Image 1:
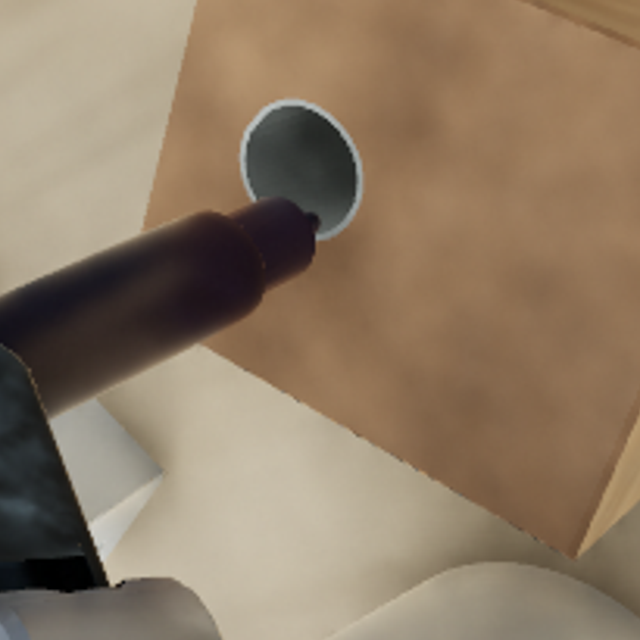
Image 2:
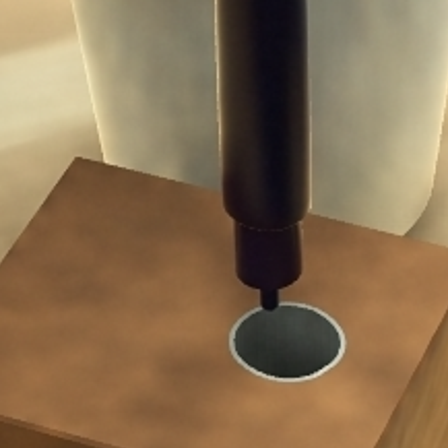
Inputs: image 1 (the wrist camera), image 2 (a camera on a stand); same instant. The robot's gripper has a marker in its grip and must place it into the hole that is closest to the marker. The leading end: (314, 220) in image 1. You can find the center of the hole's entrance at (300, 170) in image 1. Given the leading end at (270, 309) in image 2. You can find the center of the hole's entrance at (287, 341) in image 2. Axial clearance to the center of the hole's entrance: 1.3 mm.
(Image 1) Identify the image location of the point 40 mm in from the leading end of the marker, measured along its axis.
(93, 328)
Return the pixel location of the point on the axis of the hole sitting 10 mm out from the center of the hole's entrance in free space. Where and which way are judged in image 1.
(250, 191)
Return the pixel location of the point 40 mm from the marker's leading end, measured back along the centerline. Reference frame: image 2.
(262, 78)
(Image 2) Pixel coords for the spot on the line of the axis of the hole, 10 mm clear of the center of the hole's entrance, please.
(286, 286)
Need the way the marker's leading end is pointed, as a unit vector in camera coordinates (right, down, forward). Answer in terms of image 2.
[0.01, 0.78, 0.62]
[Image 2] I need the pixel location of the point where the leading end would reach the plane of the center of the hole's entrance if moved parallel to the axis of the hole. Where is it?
(270, 316)
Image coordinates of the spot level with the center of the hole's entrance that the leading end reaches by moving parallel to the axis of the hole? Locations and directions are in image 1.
(320, 217)
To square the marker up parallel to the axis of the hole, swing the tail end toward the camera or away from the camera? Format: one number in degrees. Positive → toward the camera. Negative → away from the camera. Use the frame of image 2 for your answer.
0.7
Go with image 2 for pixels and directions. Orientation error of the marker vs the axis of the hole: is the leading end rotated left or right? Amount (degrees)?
Right, 0.5°
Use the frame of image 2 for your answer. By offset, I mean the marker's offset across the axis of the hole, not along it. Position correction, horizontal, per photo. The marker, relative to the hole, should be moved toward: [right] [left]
Right
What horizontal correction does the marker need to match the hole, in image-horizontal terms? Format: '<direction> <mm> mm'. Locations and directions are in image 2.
right 2.3 mm
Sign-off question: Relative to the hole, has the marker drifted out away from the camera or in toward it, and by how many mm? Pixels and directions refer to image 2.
Out away from the camera, 5.2 mm
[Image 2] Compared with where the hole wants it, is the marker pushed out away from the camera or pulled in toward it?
Pushed out
